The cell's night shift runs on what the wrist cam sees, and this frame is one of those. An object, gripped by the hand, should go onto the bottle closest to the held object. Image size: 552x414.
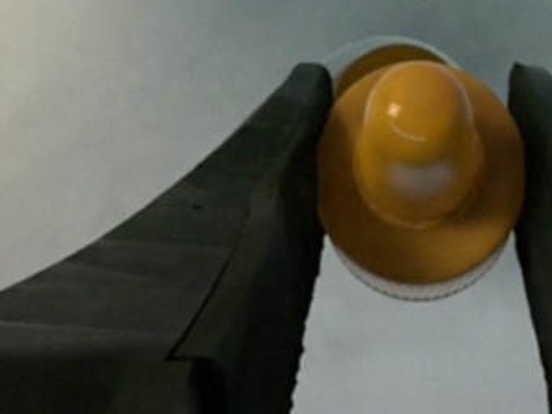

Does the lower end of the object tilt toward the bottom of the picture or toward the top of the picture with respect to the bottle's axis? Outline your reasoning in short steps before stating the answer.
Lower end at (419, 191)
30 mm back along its center line: (418, 141)
If it were straight, that would be at (438, 190)
The difference has a component of 49.9 px toward the top of the picture
At about 8.68 px/mm, that's 49.9 / 8.68 = 5.7 mm
Its tail end leans asin(5.7 / 30) = 11° that way, so its lower end points toward the bottom of the picture
Answer: Down
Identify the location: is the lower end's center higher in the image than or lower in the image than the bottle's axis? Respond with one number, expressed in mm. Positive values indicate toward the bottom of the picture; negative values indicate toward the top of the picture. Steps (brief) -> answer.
Lower end at (419, 191), bottle at (400, 111)
Gap along the axis ≈ 13.3 mm
Pushed straight on, it lands at (413, 192)
Its miss has a component of 80.2 px toward the bottom of the picture
Scale that way ≈ 5.86 px/mm
Offset = 80.2 / 5.86 = 13.7 mm
Answer: 13.7
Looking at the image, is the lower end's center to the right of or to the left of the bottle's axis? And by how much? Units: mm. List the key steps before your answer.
Lower end at (419, 191), bottle at (400, 111)
Gap along the axis ≈ 13.3 mm
Pushed straight on, it lands at (413, 192)
Its miss has a component of 14.2 px to the right
Scale that way ≈ 5.52 px/mm
Offset = 14.2 / 5.52 = 2.6 mm
Answer: 2.6 mm right
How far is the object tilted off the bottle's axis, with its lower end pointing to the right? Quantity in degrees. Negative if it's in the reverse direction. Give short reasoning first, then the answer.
Lower end at (419, 191)
30 mm back along its center line: (418, 141)
If it were straight, that would be at (438, 190)
The difference has a component of 19.1 px to the left
At about 8.1 px/mm, that's 19.1 / 8.1 = 2.4 mm
Its tail end leans asin(2.4 / 30) = 5° that way, so its lower end points to the right
Answer: 5
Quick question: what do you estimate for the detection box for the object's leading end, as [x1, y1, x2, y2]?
[322, 96, 515, 302]
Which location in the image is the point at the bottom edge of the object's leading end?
(418, 302)
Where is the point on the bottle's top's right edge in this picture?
(468, 112)
